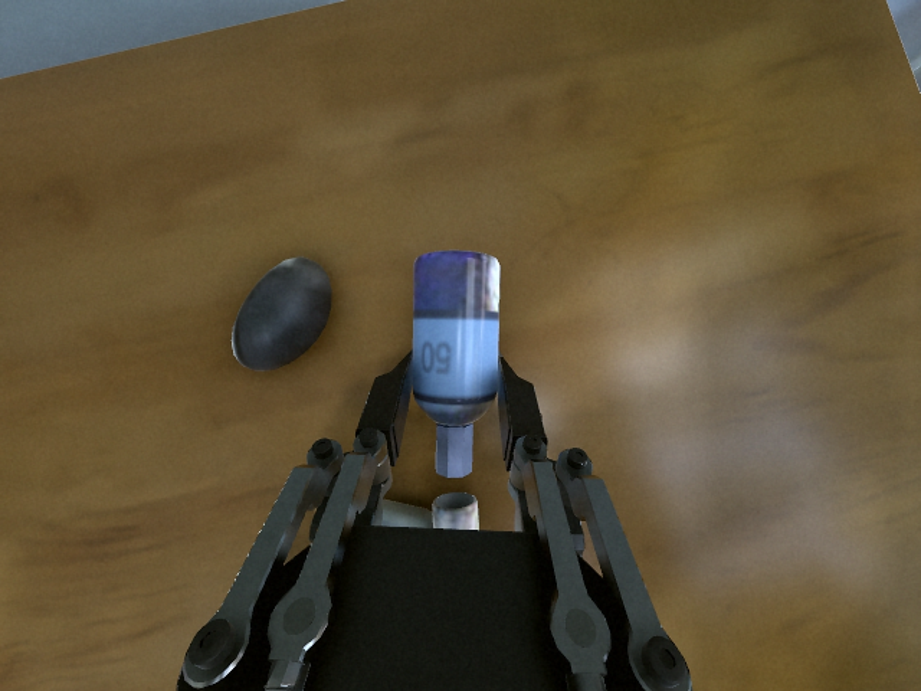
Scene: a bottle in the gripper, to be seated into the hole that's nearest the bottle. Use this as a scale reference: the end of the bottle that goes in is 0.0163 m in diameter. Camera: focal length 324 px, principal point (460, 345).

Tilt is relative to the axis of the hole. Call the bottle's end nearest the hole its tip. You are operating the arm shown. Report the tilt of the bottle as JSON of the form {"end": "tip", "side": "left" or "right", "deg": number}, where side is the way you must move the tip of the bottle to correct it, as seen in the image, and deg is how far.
{"end": "tip", "side": "right", "deg": 4}

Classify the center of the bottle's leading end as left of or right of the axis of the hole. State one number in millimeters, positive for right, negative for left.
0.0

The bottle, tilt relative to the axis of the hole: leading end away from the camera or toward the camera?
away

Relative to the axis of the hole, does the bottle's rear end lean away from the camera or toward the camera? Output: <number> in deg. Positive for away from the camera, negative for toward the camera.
-7

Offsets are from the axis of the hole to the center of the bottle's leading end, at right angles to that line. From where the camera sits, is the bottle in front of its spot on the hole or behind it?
in front

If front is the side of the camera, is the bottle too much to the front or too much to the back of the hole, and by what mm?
Too much to the front, 9.6 mm.

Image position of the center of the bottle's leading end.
(453, 469)

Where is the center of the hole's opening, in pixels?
(454, 500)

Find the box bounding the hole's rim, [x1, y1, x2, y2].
[435, 492, 474, 508]

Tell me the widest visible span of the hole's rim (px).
39

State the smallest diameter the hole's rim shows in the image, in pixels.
16

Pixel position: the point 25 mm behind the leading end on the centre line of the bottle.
(454, 416)

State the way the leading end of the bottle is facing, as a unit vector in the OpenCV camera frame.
[-0.02, 1.00, 0.06]

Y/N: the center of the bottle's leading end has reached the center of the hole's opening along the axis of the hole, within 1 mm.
no

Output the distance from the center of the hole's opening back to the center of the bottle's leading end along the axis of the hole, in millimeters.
18.0

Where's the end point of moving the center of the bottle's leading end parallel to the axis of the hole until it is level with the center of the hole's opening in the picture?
(455, 508)
